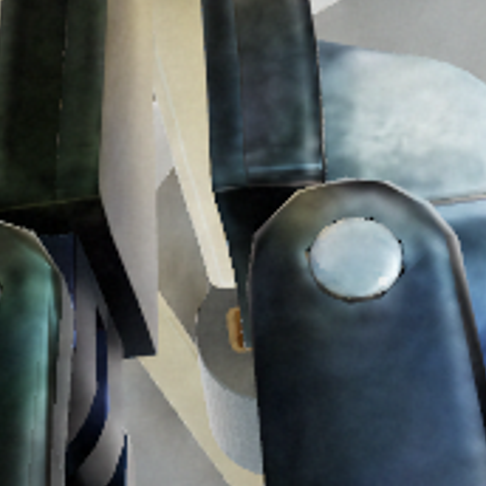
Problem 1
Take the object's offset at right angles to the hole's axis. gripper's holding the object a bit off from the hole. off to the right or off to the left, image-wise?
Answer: to the left
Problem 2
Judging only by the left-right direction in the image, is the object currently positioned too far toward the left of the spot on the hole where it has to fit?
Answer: Yes
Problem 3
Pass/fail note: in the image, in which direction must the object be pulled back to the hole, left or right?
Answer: Right
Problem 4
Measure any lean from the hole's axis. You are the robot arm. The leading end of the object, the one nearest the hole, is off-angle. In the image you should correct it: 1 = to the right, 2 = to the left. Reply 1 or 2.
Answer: 2
